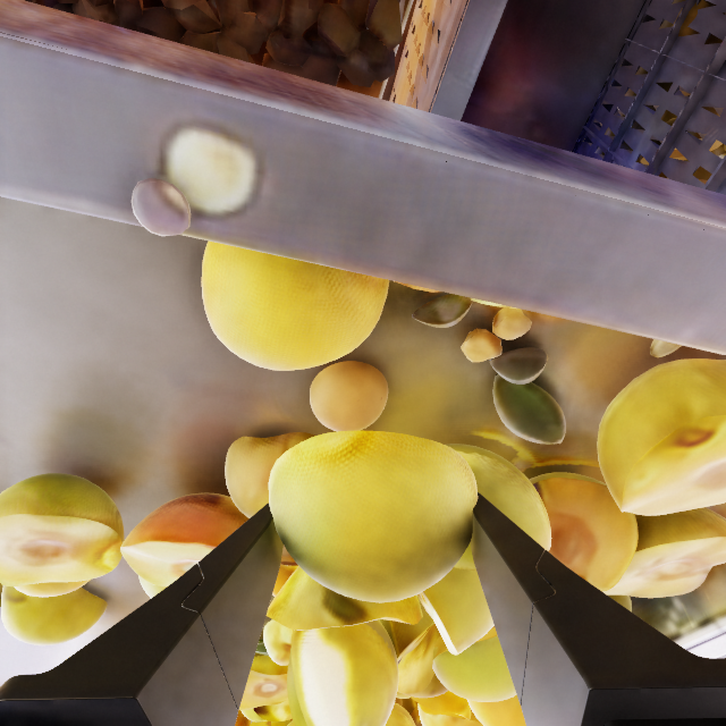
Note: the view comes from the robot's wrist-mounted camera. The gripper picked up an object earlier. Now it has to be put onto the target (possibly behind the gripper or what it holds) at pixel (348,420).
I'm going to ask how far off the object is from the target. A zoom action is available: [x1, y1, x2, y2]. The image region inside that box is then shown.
[240, 360, 540, 660]
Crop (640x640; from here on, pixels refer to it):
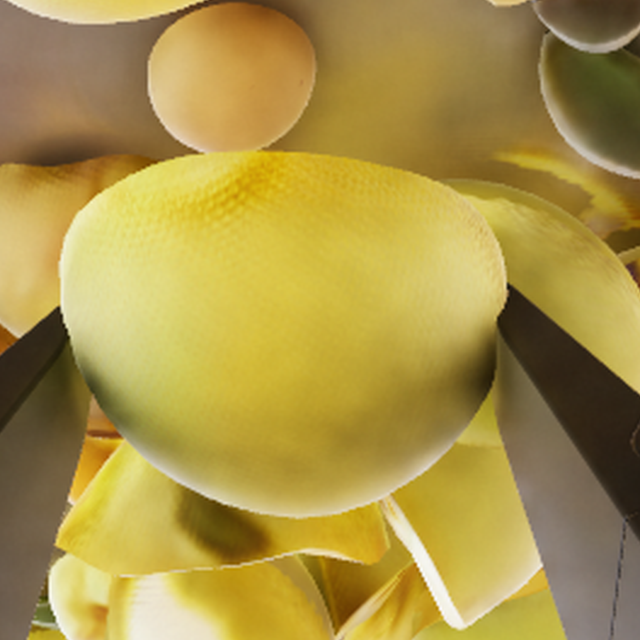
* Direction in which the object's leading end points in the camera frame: [0.01, -0.61, 0.79]
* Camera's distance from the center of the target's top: 17.7 cm
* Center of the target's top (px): (230, 129)
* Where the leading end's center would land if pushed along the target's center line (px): (275, 117)
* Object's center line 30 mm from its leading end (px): (281, 480)
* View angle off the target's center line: 50°
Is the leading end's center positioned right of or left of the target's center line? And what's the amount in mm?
Right, 8 mm
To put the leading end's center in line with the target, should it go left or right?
Left
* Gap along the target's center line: 32 mm
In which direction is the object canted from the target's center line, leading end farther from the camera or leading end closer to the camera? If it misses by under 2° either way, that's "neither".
Farther
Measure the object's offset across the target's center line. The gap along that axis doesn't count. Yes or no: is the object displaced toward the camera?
Yes
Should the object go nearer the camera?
No
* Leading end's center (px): (279, 281)
